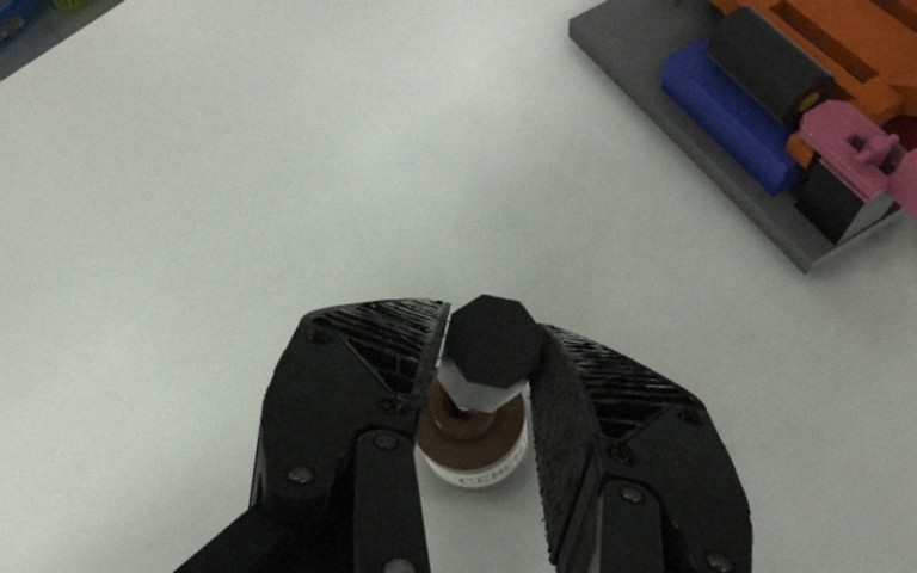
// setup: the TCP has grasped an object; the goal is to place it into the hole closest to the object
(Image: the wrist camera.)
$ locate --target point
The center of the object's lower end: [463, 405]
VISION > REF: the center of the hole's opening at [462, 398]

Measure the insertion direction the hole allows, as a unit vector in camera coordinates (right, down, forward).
[0.11, 0.47, 0.88]

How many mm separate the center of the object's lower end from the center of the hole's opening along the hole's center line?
0.8 mm

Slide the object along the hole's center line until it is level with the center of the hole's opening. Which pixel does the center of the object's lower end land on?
[464, 406]

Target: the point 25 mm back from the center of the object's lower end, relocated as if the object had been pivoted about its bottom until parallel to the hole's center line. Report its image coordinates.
[454, 377]

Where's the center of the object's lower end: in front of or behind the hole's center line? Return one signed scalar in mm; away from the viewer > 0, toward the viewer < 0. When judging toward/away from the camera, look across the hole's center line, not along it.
-2.6

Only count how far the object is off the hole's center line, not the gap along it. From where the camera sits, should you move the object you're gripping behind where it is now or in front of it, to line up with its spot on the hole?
Behind

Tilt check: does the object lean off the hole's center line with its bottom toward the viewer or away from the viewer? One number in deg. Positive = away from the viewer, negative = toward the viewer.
+9

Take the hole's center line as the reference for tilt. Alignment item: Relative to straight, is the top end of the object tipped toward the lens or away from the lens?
The top end is tipped 9° toward the lens.

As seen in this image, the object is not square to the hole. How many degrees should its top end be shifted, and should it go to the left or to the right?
10 degrees, to the left
